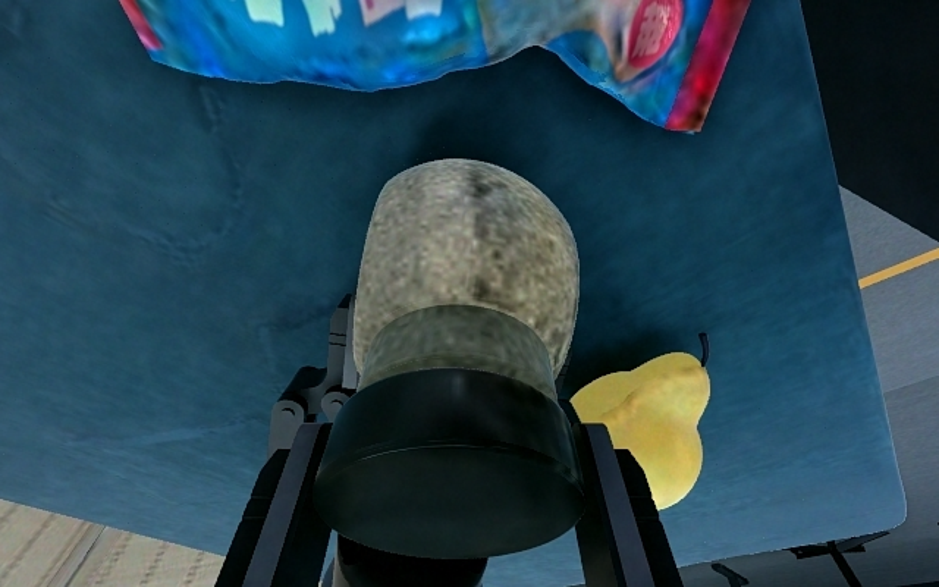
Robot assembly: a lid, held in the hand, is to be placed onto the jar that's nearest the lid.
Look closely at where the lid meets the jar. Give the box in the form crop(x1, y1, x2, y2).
crop(320, 220, 660, 560)
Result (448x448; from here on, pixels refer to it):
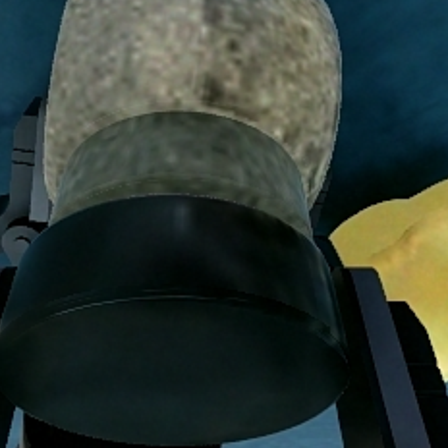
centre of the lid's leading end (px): (175, 291)
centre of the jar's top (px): (179, 264)
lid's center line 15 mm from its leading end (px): (172, 371)
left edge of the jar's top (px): (43, 259)
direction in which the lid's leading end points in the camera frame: [0.00, -0.62, 0.78]

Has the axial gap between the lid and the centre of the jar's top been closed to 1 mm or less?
no
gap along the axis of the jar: 4.9 mm
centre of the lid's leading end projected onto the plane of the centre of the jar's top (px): (176, 268)

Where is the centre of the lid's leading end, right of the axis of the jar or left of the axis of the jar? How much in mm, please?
left, 0.6 mm

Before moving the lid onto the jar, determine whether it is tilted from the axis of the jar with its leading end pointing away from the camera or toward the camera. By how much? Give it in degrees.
away, 2°

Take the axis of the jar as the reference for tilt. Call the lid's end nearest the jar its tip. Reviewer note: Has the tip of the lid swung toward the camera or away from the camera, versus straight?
The tip has swung 2° away from the camera.

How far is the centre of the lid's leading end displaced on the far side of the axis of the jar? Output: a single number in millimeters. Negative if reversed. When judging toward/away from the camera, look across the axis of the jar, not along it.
1.6

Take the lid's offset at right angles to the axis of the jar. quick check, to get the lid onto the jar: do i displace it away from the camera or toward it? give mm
toward the camera, 1.6 mm
